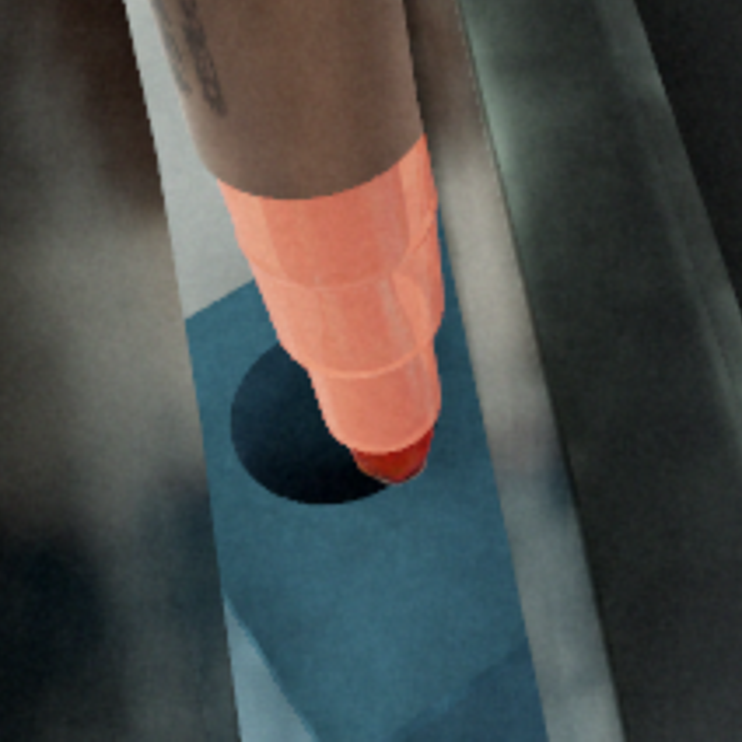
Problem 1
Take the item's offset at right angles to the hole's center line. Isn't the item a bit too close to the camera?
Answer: Yes
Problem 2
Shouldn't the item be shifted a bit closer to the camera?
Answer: No
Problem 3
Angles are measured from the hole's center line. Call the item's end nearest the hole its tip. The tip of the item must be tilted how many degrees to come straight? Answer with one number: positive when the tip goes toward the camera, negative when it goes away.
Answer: -5°
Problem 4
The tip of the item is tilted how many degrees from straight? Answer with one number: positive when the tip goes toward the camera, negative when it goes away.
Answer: +5°
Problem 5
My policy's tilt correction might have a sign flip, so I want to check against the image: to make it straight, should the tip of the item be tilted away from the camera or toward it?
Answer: The tip should be tilted away from the camera.
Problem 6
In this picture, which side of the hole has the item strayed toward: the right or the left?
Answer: It has strayed toward the right.
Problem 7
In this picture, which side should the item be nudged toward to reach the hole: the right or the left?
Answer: It should be nudged toward the left.
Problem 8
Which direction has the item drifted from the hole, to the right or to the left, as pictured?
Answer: It has drifted to the right.
